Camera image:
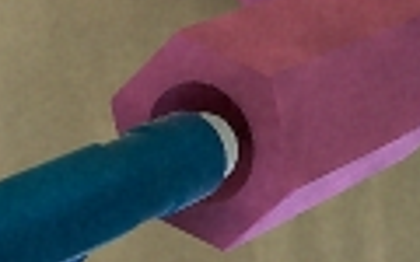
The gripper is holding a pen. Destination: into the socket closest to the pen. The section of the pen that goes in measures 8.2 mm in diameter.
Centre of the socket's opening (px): (199, 143)
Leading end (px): (211, 145)
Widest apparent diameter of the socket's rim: 126 px
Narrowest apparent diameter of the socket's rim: 103 px
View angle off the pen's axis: 35.1 degrees
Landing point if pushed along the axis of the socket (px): (223, 139)
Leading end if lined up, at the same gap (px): (187, 148)
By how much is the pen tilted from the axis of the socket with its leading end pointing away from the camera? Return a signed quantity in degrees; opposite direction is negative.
0.0
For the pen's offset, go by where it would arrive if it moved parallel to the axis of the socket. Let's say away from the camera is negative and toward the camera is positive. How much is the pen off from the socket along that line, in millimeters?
+3 mm
